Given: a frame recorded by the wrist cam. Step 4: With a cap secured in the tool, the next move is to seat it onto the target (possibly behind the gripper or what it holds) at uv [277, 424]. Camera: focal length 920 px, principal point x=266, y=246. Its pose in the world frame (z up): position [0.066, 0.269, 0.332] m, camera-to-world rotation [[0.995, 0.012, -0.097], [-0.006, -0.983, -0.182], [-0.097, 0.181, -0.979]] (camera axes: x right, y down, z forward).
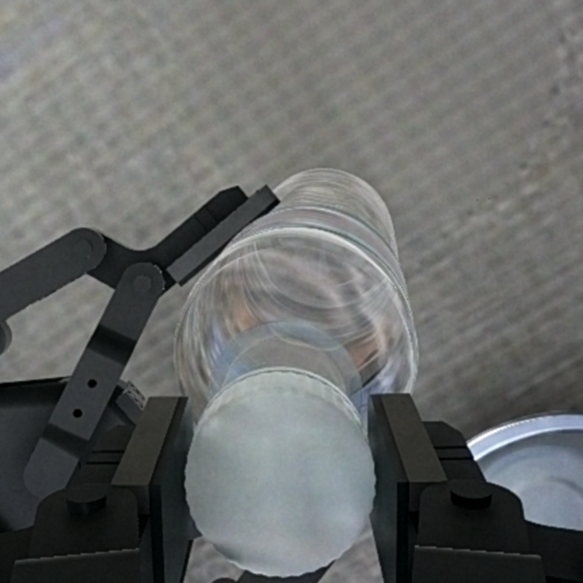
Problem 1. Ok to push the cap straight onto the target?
No. Tilt the cap's tail end 9° away from the viewer, pivoting on its leading end. Move the cap 1.6 mm to the left. Then slide it straight on.
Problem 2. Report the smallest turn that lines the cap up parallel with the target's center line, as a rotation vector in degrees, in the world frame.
[8, -4, 0]
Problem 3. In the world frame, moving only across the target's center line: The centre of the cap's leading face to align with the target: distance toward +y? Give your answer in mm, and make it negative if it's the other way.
0.0
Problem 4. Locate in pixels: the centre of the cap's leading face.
x=280, y=455
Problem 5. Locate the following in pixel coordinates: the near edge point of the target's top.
x=291, y=361
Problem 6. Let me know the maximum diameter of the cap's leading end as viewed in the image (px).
178
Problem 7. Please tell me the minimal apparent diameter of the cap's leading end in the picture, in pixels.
175
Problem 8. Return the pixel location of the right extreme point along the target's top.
x=343, y=440
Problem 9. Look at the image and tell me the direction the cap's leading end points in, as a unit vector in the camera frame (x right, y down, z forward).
[0.03, -0.04, 1.00]
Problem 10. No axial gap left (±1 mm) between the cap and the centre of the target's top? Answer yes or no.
No
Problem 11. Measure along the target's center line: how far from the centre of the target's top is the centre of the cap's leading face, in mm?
14.2 mm
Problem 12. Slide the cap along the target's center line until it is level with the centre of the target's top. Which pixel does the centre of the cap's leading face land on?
x=286, y=425
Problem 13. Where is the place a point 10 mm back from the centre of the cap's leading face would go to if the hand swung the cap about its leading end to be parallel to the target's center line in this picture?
x=275, y=480
